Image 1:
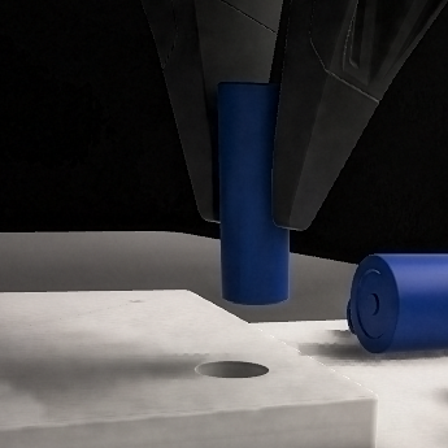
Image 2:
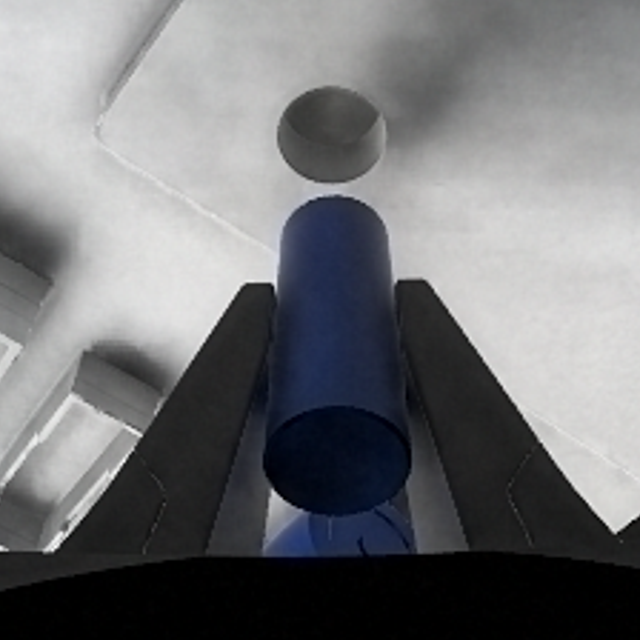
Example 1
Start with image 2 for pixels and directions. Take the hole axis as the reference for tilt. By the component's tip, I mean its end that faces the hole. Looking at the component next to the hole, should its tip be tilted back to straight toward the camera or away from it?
Its tip should be tilted back toward the camera.
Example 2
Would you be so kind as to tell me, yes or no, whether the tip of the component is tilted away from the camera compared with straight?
Yes
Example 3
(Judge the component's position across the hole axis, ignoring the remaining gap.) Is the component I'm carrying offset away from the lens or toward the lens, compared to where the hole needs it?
It's offset away from the lens.
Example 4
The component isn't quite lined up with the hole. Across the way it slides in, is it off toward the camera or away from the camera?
away
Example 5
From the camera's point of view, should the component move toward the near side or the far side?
Toward the near side.
